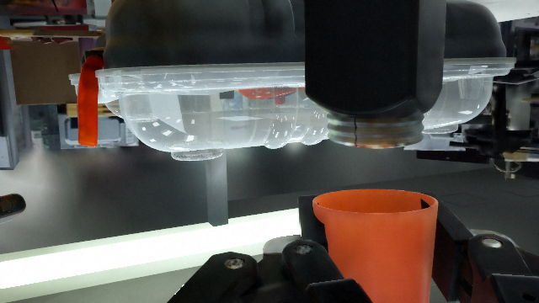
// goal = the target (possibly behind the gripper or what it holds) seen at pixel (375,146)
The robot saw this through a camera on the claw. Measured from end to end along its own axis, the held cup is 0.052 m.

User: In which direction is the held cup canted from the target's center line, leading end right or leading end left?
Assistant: Left

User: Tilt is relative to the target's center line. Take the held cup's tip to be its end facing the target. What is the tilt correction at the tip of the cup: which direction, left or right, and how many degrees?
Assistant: Right, 3°
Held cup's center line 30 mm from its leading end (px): (376, 286)
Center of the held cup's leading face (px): (373, 198)
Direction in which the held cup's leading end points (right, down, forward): [-0.05, -1.00, -0.08]

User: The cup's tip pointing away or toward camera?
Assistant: away

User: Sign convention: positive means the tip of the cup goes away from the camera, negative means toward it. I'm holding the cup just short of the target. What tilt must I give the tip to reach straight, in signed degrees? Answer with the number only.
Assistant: -4

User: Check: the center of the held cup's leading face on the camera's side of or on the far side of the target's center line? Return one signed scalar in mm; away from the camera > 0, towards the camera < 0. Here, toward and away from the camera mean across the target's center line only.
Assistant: -2
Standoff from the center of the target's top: 17 mm
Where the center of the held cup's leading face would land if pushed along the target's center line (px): (374, 147)

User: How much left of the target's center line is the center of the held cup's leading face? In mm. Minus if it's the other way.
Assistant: 0
